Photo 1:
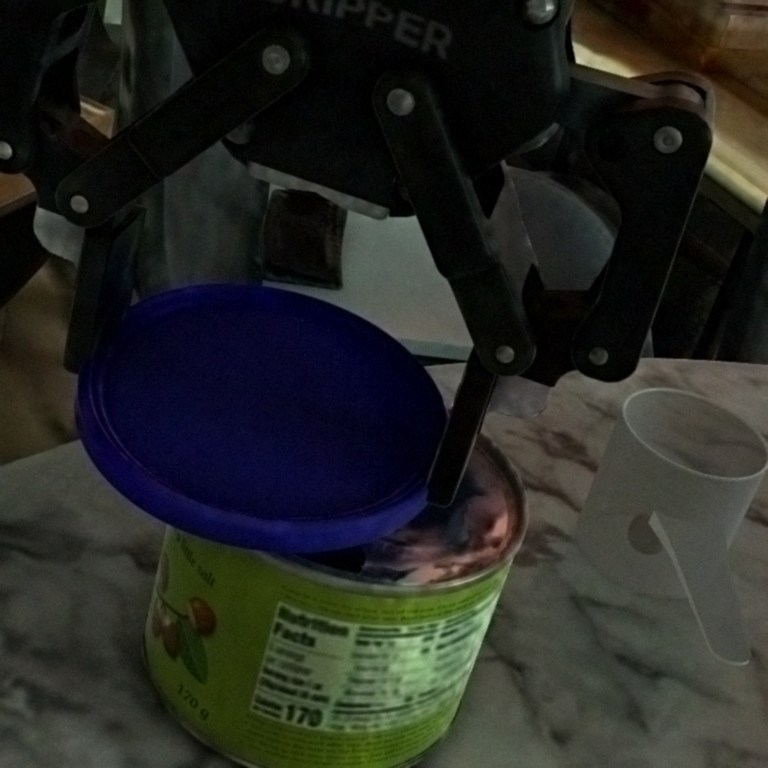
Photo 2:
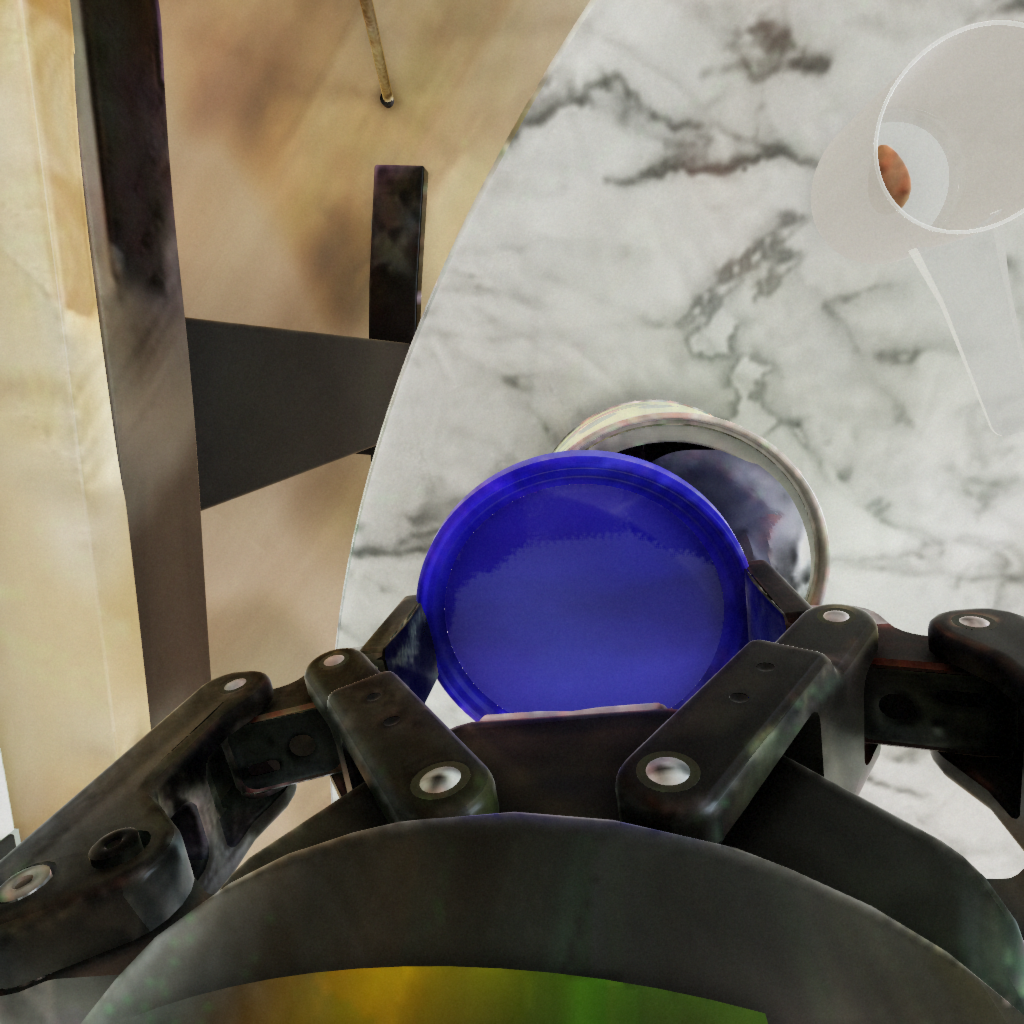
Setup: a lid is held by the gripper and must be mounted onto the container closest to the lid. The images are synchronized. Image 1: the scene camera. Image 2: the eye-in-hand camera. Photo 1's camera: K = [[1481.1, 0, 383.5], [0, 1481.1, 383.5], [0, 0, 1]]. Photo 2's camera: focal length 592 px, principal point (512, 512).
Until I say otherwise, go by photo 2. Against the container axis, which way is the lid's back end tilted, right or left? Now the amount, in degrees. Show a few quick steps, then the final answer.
Leading end at (580, 610)
10 mm back along its center line: (580, 630)
If it were straight, that would be at (579, 626)
The difference has a component of 0.8 px right
At about 4.03 px/mm, that's 0.8 / 4.03 = 0.2 mm
Its back end leans asin(0.2 / 10) = 1° that way, so its leading end points left
Answer: right, 1°

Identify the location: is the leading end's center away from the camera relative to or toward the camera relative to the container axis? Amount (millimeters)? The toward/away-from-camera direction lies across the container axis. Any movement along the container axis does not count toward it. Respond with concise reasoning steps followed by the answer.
Photo 2: leading end at (580, 610), container at (665, 569)
Photo 1: leading end at (264, 419), container at (358, 468)
Let g be the gap along the axis, d the offset away from photo 2's camera, and s the offset to the right in photo 2
s ≈ -23.7 mm
In photo 2 it looks 3.7 mm out along the axis: 0.34 g + 0.92 d + 0.19 s = 3.7
In photo 1 it looks 4.9 mm out along the axis: 0.82 g - 0.57 d - 0.05 s = 4.9
Solving: g = 8.5 mm, d = 5.8 mm
Answer: away, 5.8 mm

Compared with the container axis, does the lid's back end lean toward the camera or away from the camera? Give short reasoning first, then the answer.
If it were straight, the lid would be seen about 23° from end-on
It's seen about 28° from end-on
Its back end leans 28 - 23 = 5° away from the camera, so its leading end points toward the camera
Answer: away

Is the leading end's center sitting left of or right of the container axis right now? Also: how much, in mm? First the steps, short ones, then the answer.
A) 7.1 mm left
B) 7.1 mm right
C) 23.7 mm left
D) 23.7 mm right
Leading end at (580, 610), container at (665, 569)
Gap along the axis ≈ 8.5 mm
Pushed straight on, it lands at (581, 598)
Its miss has a component of 87.6 px left
Scale that way ≈ 3.7 px/mm
Offset = 87.6 / 3.7 = 23.7 mm
Answer: C
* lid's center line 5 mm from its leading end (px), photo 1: (268, 402)
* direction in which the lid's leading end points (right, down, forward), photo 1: [-0.23, 0.76, 0.60]
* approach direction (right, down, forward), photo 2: [0.13, -0.24, 0.96]
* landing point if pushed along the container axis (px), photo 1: (257, 448)
